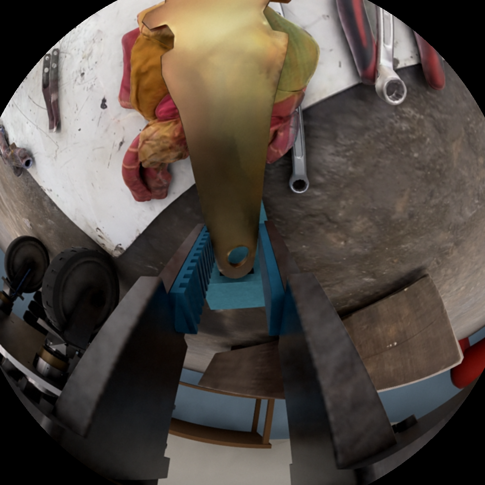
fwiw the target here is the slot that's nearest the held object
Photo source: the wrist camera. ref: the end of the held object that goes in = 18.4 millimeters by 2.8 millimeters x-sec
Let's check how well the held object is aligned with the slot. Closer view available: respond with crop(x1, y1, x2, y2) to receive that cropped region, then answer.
crop(160, 170, 340, 350)
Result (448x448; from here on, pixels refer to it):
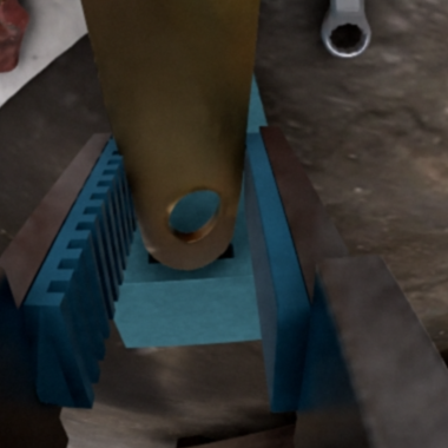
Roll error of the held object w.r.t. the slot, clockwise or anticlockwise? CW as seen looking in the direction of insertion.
anticlockwise
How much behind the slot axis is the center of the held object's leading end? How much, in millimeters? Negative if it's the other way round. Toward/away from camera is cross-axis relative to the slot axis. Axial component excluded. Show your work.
Leading end at [191, 265], slot at [190, 253]
Gap along the axis ≈ 2.6 mm
Pushed straight in, it lands at [192, 272]
Its miss has a component of 18.7 px toward the viewer
Scale that way ≈ 3.54 px/mm
Offset = 18.7 / 3.54 = 5.3 mm
Final answer: -5.3
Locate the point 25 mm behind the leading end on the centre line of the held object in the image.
[183, 185]
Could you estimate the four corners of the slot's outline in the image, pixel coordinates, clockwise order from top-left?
[148, 249], [232, 243], [234, 257], [148, 263]
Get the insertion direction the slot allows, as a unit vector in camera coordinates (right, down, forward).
[0.05, 0.71, 0.70]
